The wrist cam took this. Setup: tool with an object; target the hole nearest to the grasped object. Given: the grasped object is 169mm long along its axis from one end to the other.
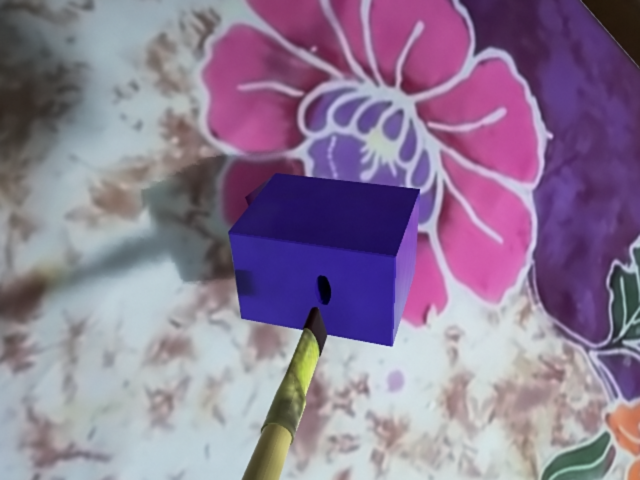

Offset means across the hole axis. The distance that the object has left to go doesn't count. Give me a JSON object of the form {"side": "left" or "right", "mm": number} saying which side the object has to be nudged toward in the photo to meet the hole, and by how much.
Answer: {"side": "left", "mm": 2.9}
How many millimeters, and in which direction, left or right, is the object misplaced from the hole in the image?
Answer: 2.9 mm, right
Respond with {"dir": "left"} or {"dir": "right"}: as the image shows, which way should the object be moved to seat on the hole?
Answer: {"dir": "left"}
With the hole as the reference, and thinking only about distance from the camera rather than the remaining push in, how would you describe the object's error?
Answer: Closer to the camera than the target
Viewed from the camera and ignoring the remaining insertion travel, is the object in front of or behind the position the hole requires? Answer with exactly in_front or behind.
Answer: in_front
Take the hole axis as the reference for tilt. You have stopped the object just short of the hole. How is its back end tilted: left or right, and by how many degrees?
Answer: Right, 3°
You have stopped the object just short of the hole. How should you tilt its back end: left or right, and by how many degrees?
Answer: Left, 3°
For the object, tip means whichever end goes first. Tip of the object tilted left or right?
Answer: Left
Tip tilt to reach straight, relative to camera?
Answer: 7° toward the camera.
